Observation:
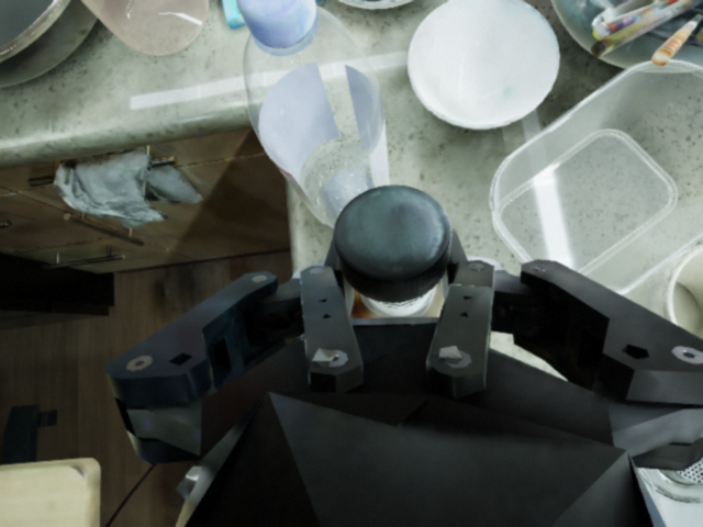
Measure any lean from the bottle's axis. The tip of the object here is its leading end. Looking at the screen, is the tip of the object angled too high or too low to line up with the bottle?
Too low

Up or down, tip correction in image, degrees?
Up 22°

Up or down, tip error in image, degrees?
Down 22°
